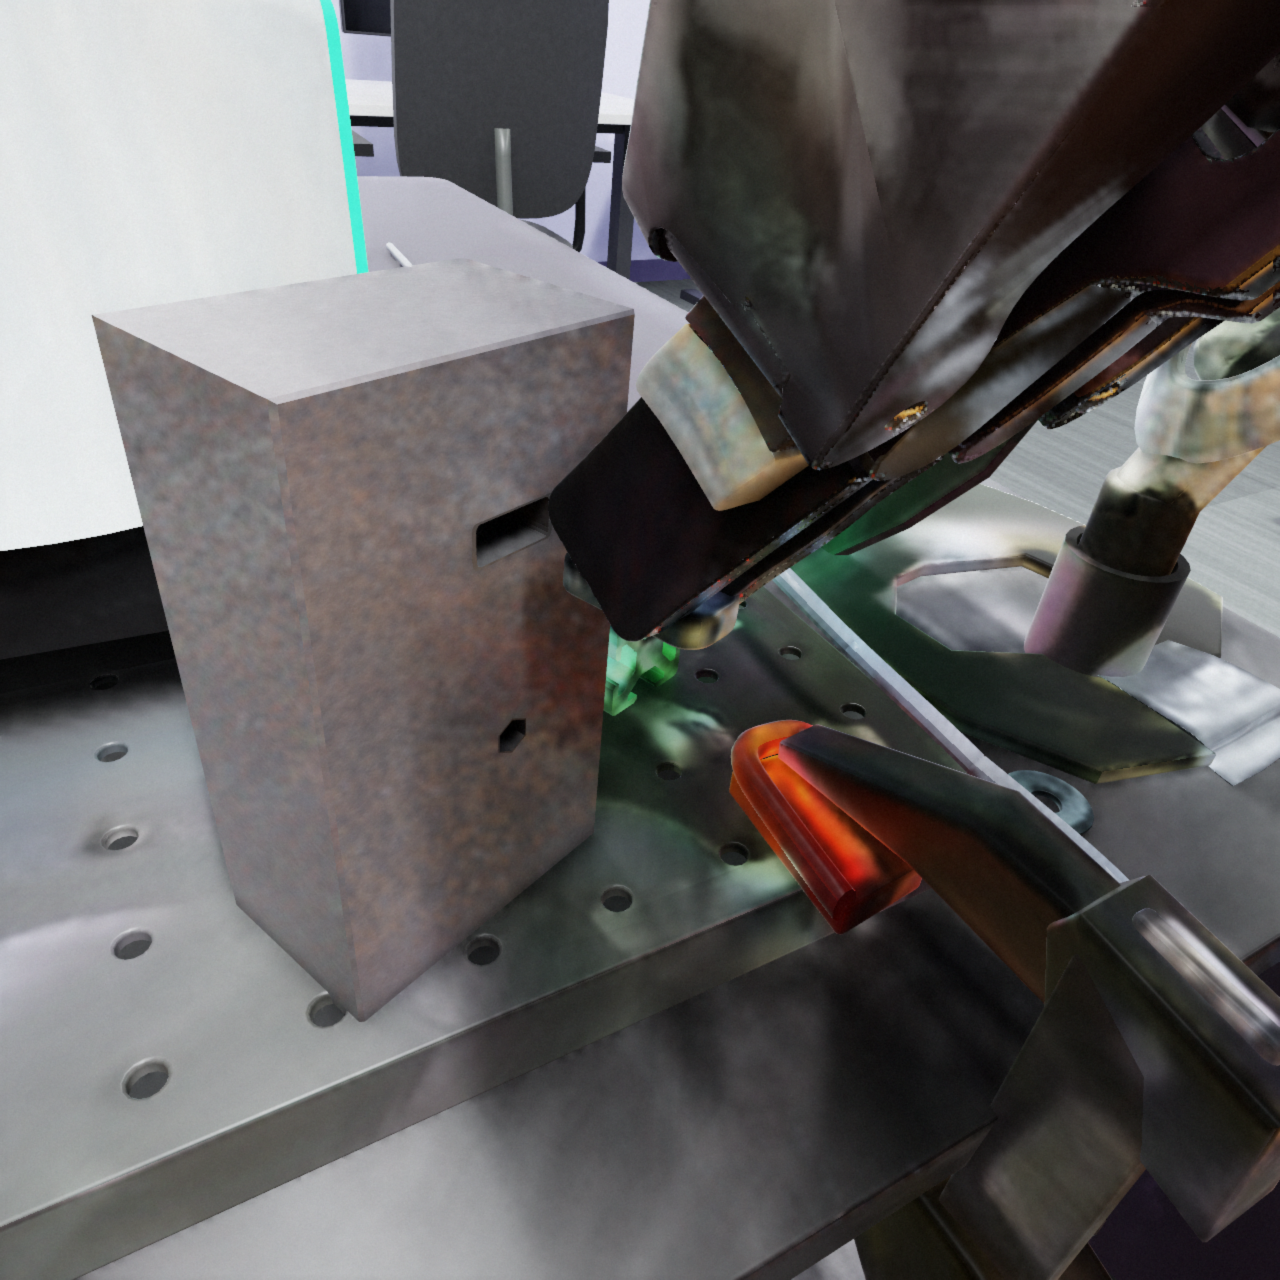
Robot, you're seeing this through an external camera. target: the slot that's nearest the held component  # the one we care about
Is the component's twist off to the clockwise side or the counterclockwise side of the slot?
clockwise
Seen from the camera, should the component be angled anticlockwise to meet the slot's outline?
Yes
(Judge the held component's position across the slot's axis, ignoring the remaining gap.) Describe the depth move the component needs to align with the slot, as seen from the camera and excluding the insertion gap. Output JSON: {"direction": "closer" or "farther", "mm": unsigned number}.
{"direction": "closer", "mm": 8.9}
